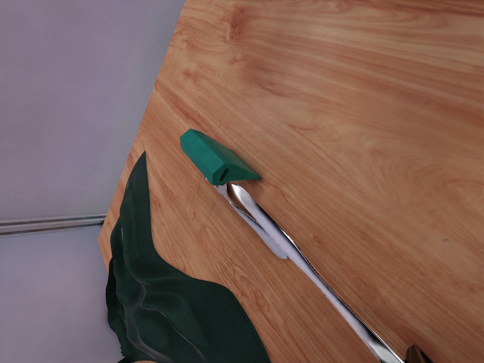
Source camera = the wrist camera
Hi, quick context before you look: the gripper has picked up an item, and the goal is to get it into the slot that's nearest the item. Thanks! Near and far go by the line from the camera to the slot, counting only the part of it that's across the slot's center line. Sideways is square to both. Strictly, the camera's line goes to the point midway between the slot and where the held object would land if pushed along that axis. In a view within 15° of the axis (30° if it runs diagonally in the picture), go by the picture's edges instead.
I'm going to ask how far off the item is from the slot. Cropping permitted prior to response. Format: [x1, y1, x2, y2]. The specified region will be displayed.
[180, 120, 280, 220]
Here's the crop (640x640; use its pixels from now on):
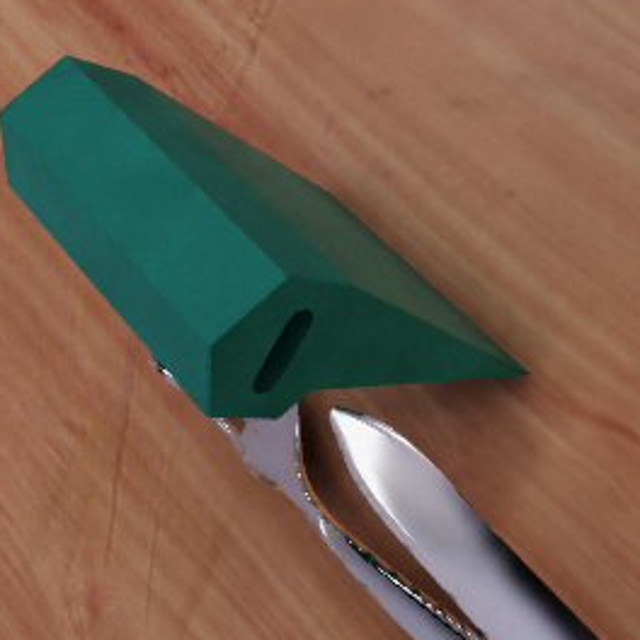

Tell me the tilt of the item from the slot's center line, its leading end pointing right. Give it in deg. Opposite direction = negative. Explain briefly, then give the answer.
Leading end at (333,411)
30 mm back along its center line: (468,560)
If it were straight, that would be at (471,557)
The difference has a component of 4.4 px left
At about 7.91 px/mm, that's 4.4 / 7.91 = 0.6 mm
Its rear end leans asin(0.6 / 30) = 1° that way, so its leading end points right
So: 1

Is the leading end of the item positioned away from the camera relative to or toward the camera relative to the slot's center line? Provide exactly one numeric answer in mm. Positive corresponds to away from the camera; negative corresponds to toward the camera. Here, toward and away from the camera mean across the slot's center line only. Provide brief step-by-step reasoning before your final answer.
Leading end at (333,411), slot at (282,352)
Gap along the axis ≈ 9.9 mm
Pushed straight in, it lands at (293,369)
Its miss has a component of 19.8 px away from the camera
Scale that way ≈ 4.12 px/mm
Offset = 19.8 / 4.12 = 4.8 mm
So: 4.8

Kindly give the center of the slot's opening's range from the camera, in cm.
17.4 cm

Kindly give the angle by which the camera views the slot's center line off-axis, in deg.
54 degrees

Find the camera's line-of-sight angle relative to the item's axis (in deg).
58 degrees
